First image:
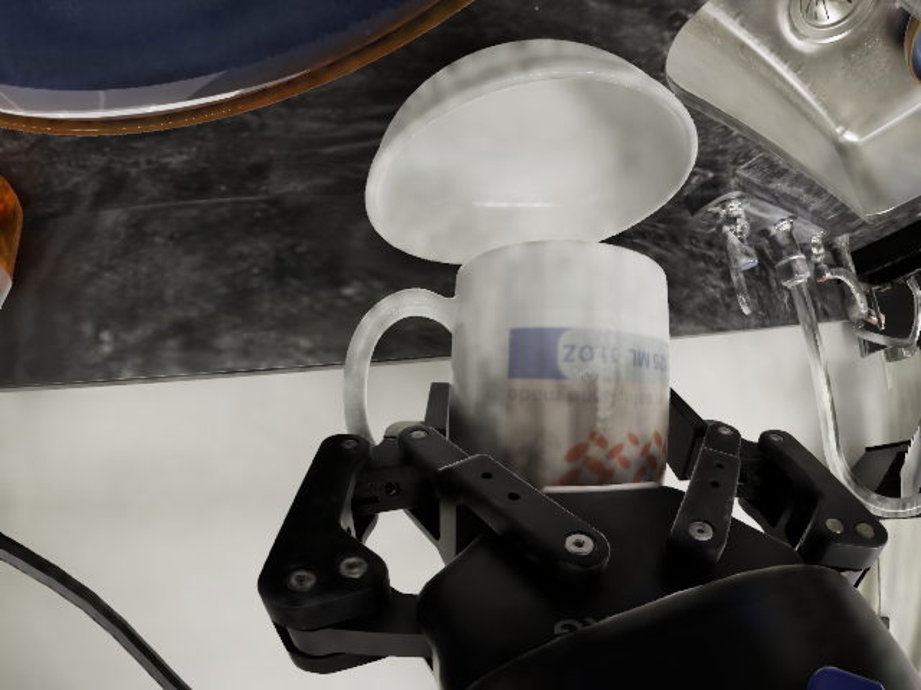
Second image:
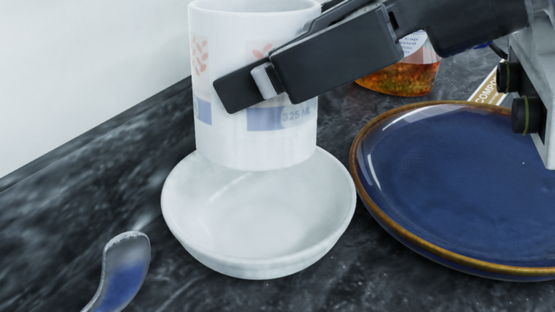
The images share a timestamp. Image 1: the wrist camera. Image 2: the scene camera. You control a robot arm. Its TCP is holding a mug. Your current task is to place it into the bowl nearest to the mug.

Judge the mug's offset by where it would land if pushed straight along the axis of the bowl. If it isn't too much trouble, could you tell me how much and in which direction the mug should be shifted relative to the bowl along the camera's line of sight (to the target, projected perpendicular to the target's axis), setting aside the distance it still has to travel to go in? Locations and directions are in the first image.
1 mm toward the camera
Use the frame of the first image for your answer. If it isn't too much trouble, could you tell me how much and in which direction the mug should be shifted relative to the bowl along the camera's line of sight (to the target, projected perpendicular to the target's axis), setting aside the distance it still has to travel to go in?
1 mm toward the camera
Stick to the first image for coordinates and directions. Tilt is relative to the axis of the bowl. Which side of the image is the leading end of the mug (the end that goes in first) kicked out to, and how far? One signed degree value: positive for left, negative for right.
-12.8°
